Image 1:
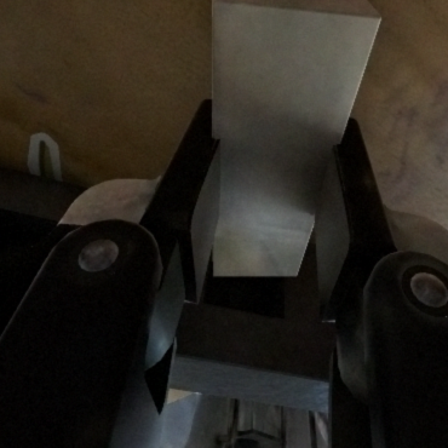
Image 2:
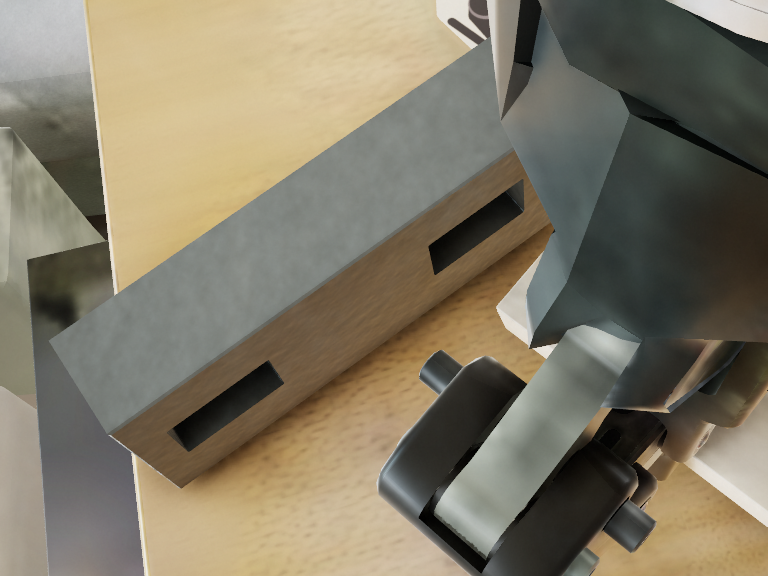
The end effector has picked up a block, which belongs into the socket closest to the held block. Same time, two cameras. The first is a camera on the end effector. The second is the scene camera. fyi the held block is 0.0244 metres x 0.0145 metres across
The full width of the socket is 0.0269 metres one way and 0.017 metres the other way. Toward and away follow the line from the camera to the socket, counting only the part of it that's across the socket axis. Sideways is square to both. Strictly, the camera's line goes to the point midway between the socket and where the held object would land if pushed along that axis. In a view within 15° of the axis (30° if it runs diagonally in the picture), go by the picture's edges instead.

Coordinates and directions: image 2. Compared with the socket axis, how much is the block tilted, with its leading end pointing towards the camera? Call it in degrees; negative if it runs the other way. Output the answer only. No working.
-1
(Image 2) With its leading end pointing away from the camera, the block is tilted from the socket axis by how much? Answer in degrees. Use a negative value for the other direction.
1
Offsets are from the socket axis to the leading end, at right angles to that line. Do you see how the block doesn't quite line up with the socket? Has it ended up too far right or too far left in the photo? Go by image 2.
It's ended up too far right.
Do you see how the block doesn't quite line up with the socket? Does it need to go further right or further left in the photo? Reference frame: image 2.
It needs to go further left.
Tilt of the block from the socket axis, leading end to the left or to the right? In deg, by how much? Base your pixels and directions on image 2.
12 degrees left
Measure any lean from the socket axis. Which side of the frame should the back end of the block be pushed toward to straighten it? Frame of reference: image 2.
Left
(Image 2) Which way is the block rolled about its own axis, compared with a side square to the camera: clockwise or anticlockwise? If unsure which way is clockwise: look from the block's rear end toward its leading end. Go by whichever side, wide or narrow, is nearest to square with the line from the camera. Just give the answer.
clockwise
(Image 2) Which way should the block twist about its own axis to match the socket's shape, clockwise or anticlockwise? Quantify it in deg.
7 degrees clockwise
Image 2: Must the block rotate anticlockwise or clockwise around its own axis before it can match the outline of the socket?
clockwise
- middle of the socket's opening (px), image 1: [246, 286]
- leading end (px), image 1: [255, 254]
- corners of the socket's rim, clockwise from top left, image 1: [212, 256], [284, 272], [284, 319], [202, 302]
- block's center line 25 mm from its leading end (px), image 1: [263, 201]
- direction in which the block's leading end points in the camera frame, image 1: [-0.11, 0.74, 0.66]
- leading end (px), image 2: [534, 277]
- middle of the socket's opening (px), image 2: [478, 228]
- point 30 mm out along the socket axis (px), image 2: [560, 323]
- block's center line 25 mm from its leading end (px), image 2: [623, 341]
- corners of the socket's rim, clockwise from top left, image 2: [428, 246], [523, 178], [524, 211], [434, 275]
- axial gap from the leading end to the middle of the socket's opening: 17.7 mm
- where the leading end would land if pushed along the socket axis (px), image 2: [486, 222]
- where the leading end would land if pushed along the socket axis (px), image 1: [239, 284]
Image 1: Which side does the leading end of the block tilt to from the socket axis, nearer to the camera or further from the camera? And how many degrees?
7 degrees further
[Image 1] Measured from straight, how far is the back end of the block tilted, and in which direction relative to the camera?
7°, toward the camera
